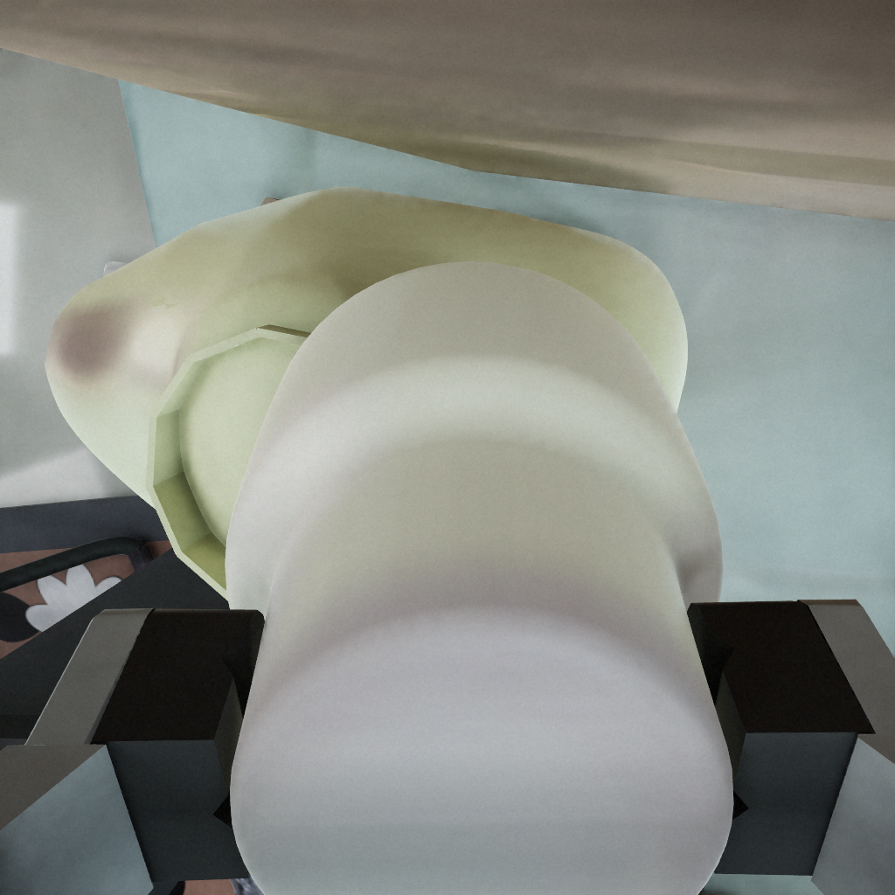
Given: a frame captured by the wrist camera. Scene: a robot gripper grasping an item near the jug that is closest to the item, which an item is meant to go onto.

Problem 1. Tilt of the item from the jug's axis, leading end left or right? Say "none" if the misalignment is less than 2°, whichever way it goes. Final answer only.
left
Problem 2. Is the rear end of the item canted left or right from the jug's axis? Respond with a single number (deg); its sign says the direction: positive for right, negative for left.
13
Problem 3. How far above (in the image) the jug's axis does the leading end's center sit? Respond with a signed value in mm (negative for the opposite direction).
9.1
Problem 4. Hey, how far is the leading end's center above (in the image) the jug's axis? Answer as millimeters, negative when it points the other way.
9.1
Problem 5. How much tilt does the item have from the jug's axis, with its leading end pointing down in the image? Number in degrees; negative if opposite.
-10
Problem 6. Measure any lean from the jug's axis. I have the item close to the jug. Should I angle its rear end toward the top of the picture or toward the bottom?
Top
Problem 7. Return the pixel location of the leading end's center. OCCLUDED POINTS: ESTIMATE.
[468, 454]
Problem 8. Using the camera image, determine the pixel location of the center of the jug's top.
[280, 481]
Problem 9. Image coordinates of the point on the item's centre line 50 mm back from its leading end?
[476, 682]
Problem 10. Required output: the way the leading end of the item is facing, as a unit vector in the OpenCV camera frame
[0.01, -0.42, 0.91]
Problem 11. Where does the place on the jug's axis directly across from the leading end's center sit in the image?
[257, 496]
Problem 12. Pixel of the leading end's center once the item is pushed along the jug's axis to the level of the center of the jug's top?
[479, 441]
